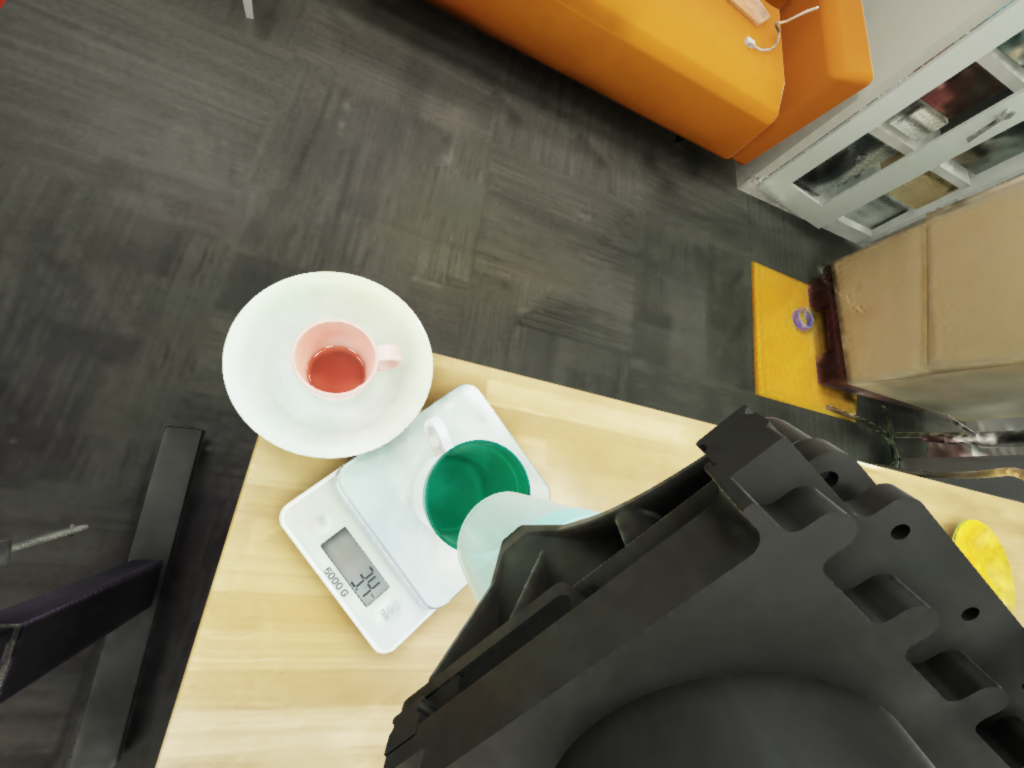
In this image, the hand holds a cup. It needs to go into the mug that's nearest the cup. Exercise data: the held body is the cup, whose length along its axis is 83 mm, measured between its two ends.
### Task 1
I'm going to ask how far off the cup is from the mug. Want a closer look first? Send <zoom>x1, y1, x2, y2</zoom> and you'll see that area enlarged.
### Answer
<zoom>310, 380, 650, 720</zoom>
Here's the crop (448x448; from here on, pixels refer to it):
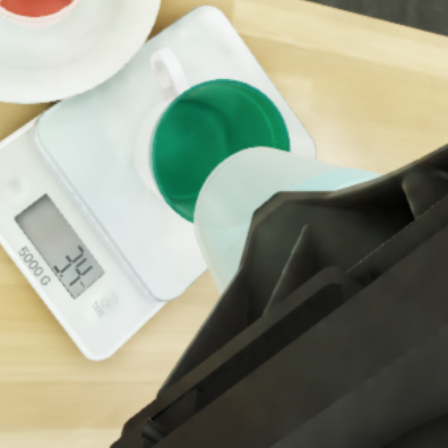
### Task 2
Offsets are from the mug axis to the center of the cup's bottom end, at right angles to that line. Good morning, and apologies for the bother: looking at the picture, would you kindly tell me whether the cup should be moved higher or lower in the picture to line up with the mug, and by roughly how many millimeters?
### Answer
Higher, by 22.6 mm
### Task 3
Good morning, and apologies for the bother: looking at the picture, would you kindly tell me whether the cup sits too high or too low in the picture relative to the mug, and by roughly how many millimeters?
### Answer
Too low, by 22.6 mm
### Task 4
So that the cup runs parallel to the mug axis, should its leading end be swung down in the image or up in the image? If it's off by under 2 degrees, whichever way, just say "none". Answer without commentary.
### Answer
Down
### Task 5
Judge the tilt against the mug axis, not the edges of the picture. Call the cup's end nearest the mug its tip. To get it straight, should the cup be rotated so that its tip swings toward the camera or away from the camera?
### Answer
Away from the camera
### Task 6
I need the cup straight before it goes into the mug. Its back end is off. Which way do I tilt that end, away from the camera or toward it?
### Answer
Toward the camera.
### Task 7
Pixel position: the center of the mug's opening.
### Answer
(225, 151)
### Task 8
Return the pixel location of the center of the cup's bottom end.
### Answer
(252, 209)
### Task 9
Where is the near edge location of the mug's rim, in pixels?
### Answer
(158, 135)
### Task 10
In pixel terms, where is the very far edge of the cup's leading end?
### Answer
(304, 218)
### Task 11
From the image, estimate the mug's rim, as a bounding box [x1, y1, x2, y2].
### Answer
[156, 82, 287, 224]
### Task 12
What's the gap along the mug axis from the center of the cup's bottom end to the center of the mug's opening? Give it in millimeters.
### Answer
38.8 mm
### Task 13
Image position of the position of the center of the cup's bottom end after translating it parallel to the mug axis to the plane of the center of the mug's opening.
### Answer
(225, 199)
